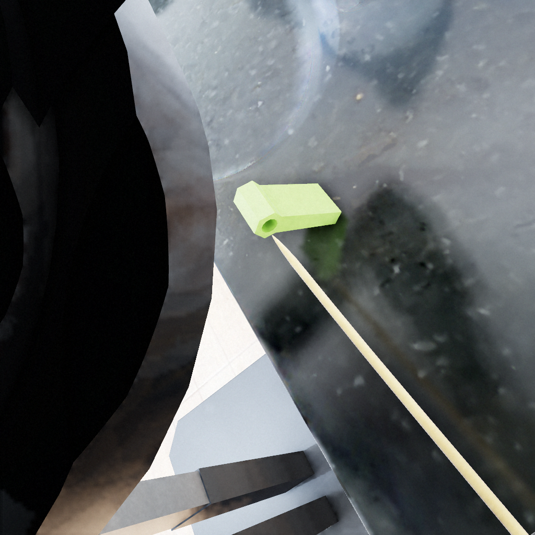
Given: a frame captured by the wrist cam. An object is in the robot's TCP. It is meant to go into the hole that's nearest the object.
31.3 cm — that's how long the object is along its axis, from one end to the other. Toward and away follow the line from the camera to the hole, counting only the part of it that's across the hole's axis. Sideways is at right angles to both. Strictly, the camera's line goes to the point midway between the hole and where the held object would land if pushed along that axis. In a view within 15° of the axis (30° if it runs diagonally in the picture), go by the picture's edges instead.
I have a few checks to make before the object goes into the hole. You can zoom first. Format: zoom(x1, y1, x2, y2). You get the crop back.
zoom(220, 180, 320, 280)
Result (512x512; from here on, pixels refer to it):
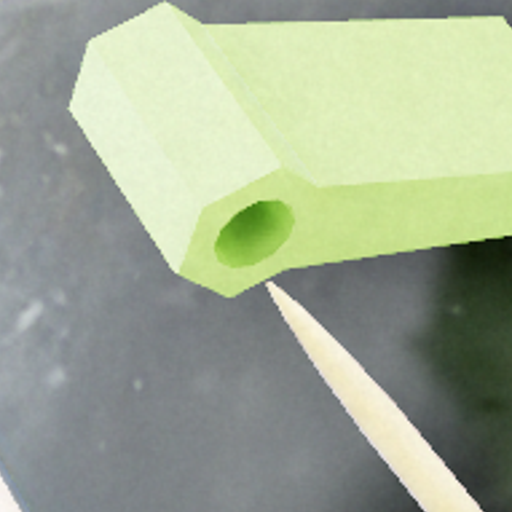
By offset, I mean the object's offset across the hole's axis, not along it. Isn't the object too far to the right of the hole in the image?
No
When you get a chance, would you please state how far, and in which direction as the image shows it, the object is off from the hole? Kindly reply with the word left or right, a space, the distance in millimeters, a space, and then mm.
left 2 mm
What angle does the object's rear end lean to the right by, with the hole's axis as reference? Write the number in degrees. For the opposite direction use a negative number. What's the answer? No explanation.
5
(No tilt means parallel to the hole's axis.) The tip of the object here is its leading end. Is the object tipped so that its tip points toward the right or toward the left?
Its tip points toward the left.
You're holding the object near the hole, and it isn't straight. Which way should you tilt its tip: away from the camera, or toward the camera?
toward
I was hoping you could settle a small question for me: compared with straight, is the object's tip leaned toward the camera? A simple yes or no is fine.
No
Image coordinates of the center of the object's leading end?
(269,284)
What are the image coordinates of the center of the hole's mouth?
(255,234)
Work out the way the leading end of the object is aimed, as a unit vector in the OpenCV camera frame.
[-0.49, -0.64, 0.58]
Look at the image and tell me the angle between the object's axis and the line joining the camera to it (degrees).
51
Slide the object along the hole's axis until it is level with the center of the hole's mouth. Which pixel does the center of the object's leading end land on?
(241,242)
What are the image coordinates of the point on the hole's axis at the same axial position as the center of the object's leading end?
(283,275)
